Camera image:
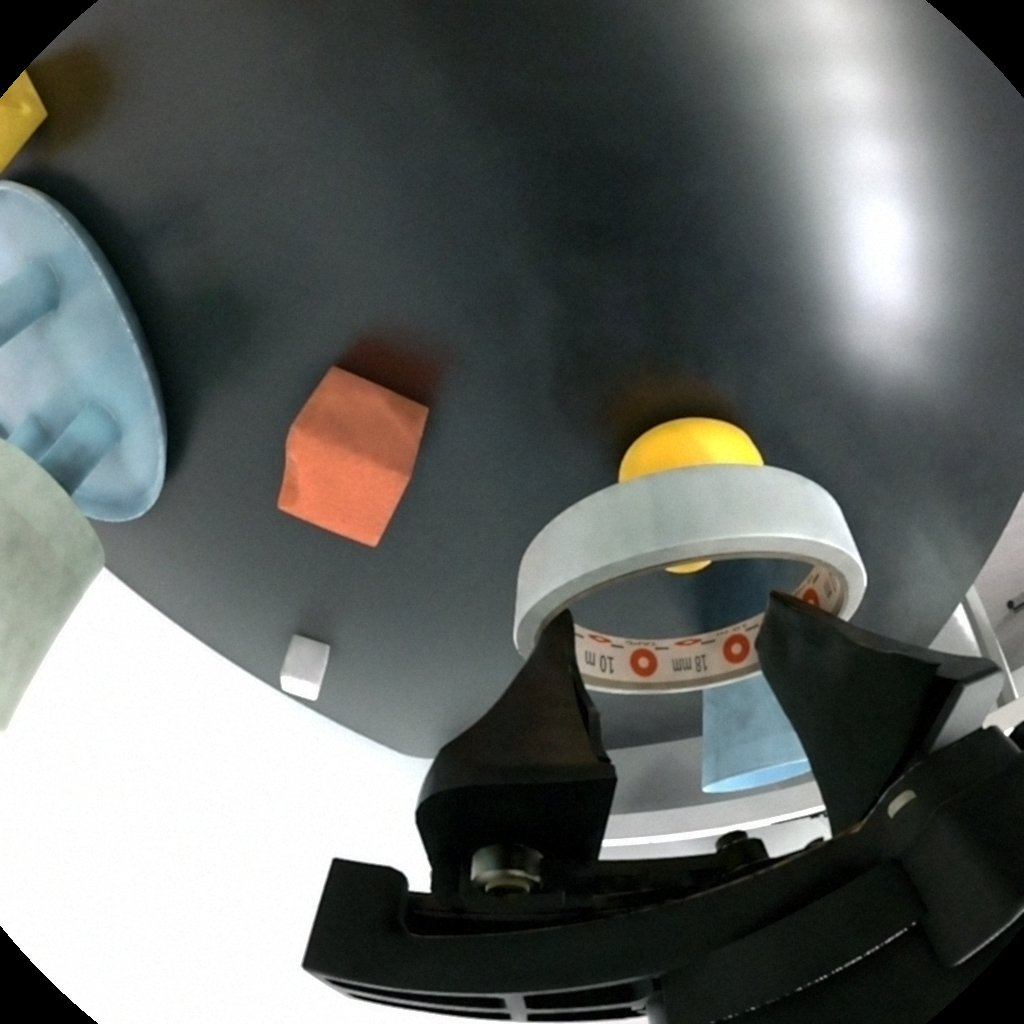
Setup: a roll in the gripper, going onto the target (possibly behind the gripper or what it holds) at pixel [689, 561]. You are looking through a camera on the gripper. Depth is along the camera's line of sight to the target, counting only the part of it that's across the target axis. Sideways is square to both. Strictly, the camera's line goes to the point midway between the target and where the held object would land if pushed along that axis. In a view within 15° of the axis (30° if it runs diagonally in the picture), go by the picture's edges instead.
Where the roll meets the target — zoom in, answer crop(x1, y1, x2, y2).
crop(410, 300, 930, 820)
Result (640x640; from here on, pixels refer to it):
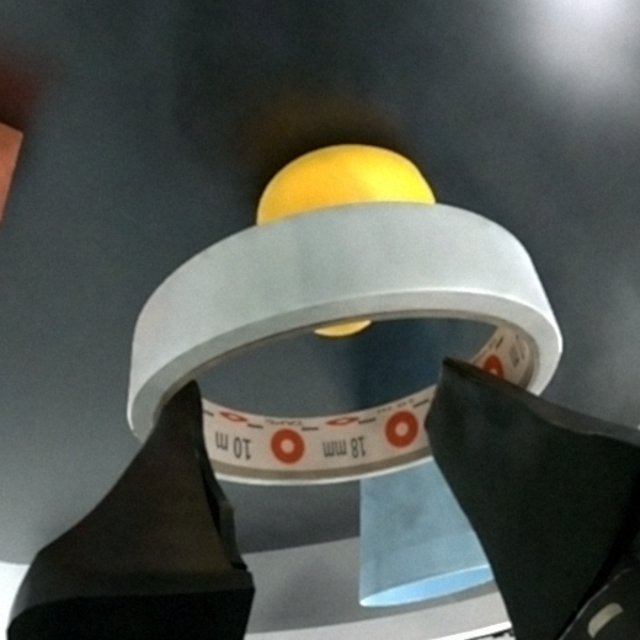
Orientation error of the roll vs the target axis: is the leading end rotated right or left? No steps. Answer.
Right
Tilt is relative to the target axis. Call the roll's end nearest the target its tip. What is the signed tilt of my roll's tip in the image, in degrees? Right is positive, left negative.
3°
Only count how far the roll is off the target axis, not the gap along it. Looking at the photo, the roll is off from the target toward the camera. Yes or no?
Yes
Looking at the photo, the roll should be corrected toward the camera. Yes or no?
No
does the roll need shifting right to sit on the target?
yes
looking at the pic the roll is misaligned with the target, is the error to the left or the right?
to the left
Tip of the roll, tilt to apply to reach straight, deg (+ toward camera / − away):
-3°
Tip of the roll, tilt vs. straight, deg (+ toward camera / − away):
3°
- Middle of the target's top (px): (343, 321)
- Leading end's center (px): (339, 345)
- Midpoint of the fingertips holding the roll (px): (323, 402)
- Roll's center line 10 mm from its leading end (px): (345, 386)
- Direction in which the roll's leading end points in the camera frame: [0.07, -0.77, 0.63]
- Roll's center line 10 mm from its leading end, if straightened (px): (347, 385)
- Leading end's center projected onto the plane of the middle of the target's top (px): (333, 317)
